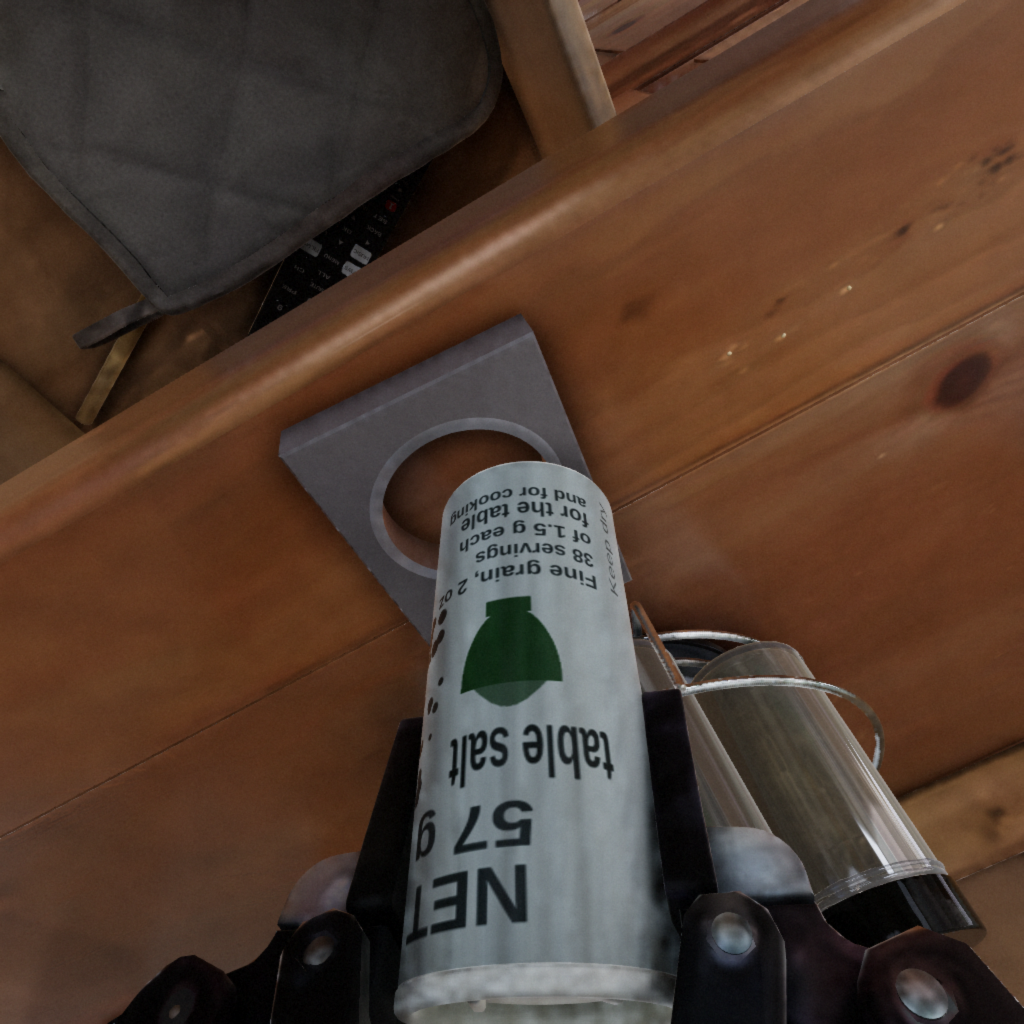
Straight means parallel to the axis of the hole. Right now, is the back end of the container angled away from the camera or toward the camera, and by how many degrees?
Away from the camera, 5 degrees
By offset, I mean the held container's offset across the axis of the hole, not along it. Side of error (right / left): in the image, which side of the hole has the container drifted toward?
Right
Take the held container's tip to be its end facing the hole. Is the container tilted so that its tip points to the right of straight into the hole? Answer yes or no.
yes
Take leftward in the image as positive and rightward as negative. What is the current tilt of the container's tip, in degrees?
-15°
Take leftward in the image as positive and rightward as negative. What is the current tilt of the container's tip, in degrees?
-15°
